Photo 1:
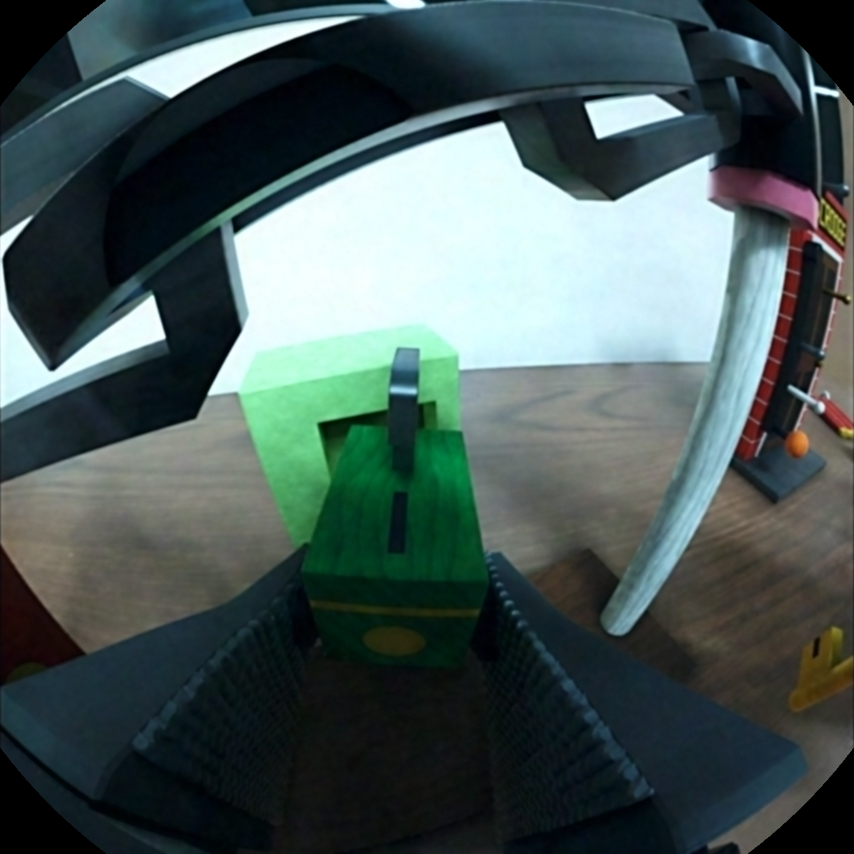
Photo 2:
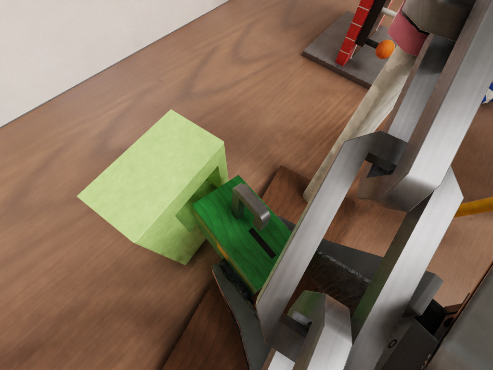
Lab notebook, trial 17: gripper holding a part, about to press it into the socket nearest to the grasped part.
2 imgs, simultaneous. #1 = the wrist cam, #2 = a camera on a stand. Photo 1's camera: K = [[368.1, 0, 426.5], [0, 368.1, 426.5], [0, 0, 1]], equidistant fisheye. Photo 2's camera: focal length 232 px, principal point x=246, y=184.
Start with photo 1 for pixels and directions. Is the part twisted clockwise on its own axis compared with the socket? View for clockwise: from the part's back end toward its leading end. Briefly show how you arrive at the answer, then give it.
Across its leading end, its midline runs from x=353, y=472 to x=456, y=478
Matched to the socket, that would run from x=354, y=478 to x=456, y=473
So it's rolled about 7° clockwise
Answer: yes
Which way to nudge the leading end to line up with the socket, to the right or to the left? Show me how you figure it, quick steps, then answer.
Leading end at x=404, y=476, socket at x=384, y=463
Gap along the axis ≈ 7.2 mm
Pushed straight in, it lands at x=399, y=463
Its miss has a component of 14.2 px to the right
Scale that way ≈ 3.09 px/mm
Offset = 14.2 / 3.09 = 4.6 mm
Answer: left
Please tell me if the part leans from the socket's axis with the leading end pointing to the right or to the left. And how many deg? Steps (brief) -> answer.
Leading end at x=404, y=476
50 mm back along its center line: x=394, y=614
If it were straight, that would be at x=460, y=611
The difference has a component of 61.8 px to the left
At about 4.78 px/mm, that's 61.8 / 4.78 = 12.9 mm
Its back end leans asin(12.9 / 50) = 15° that way, so its leading end points to the right
Answer: right, 15 degrees
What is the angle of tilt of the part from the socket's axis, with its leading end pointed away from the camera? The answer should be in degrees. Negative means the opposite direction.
6
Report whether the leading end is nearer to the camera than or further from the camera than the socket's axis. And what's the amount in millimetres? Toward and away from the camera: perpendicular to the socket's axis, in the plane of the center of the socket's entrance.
further, 1.9 mm
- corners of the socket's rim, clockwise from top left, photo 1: x=316, y=422, x=436, y=400, x=440, y=495, x=341, y=517
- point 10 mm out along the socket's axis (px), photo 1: x=391, y=482
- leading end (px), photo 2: x=217, y=202
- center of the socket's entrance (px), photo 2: x=202, y=201
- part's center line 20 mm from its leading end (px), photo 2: x=237, y=226
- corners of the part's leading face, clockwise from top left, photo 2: x=191, y=204, x=238, y=174, x=236, y=201, x=198, y=227
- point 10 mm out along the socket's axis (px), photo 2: x=215, y=210
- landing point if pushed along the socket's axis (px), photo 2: x=208, y=196
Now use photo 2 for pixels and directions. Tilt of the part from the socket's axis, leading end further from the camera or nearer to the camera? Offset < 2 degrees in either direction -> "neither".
further
